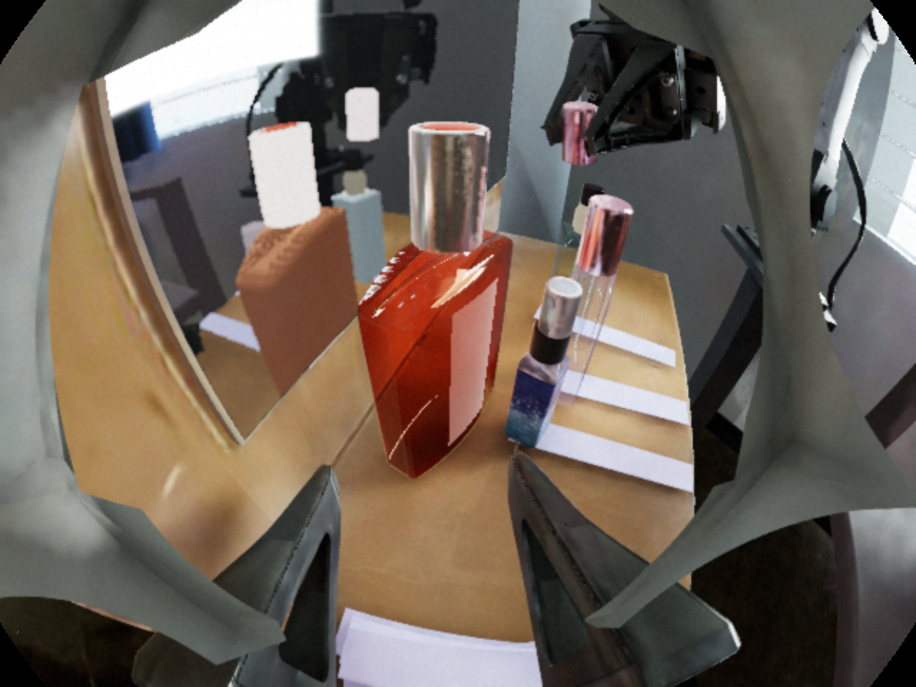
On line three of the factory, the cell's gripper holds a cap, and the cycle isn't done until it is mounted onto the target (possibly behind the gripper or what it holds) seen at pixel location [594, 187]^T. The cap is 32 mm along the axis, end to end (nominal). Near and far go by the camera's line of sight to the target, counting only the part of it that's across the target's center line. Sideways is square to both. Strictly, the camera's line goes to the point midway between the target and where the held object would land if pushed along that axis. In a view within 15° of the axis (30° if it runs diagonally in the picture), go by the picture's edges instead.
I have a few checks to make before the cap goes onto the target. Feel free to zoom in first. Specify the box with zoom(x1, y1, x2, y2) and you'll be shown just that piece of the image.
zoom(490, 60, 640, 210)
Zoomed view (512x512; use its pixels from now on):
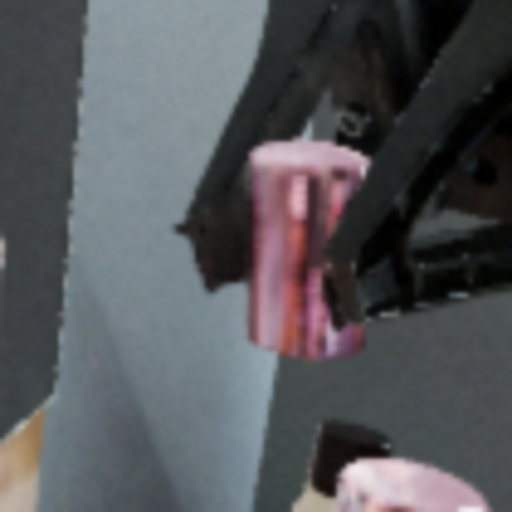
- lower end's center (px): [304, 340]
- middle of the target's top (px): [356, 432]
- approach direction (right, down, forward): [-0.04, 0.75, 0.66]
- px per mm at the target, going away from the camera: 1.5
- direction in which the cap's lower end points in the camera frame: [0.09, 0.69, 0.72]
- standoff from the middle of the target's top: 14 mm
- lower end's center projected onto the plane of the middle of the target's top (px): [290, 420]
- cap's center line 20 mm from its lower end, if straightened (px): [323, 219]
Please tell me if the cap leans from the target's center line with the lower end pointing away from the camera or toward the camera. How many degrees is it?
away, 7°
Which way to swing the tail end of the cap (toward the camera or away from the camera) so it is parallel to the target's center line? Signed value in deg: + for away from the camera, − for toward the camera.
7
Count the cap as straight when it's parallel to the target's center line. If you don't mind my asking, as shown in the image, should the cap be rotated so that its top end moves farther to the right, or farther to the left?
Its top end should move 5° farther to the right.
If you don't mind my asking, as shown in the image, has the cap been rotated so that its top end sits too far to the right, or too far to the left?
Its top end sits 5° too far to the left.
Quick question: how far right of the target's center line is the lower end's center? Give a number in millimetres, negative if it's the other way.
-11
